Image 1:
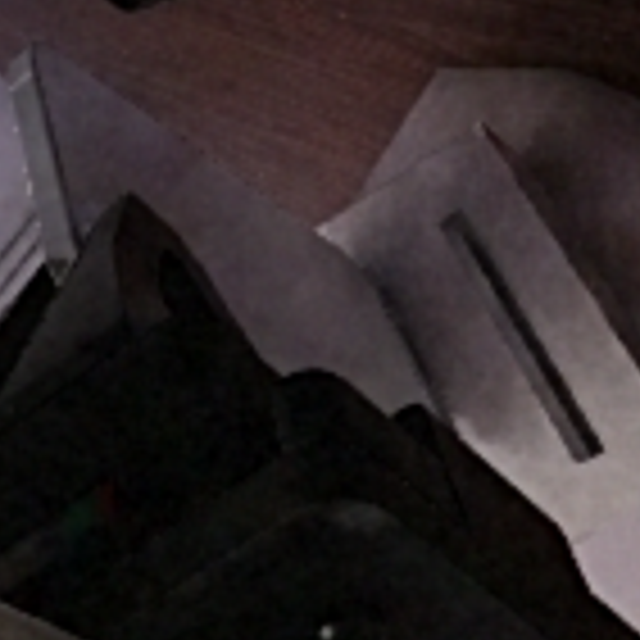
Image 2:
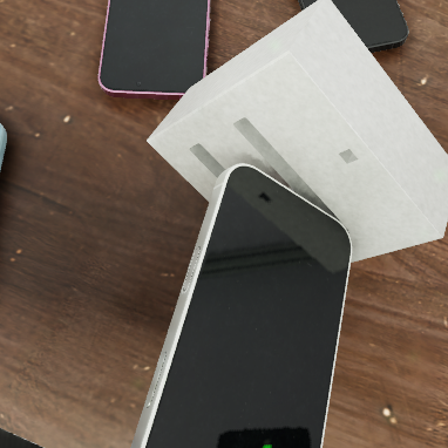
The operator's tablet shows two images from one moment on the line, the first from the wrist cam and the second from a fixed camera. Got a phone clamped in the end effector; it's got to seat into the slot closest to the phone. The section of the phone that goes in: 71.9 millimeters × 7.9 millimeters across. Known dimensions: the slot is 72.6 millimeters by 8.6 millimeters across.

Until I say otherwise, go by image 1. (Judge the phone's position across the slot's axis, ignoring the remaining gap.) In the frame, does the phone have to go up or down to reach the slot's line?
It has to go down in the frame.
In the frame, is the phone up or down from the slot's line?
It's up from the line in the frame.
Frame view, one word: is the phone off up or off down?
up
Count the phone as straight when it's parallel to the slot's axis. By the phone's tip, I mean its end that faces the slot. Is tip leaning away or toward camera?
toward
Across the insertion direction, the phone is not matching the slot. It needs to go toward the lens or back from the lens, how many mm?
Toward the lens, 2 mm.
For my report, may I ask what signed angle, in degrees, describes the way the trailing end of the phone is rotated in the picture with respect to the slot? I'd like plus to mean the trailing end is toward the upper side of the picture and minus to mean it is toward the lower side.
+11°
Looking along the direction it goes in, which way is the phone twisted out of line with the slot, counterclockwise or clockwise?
It's twisted 4° counterclockwise out of line.
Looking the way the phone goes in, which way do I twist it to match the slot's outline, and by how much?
Clockwise, 4°
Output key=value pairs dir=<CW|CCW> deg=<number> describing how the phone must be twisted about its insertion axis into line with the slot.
dir=CW deg=4
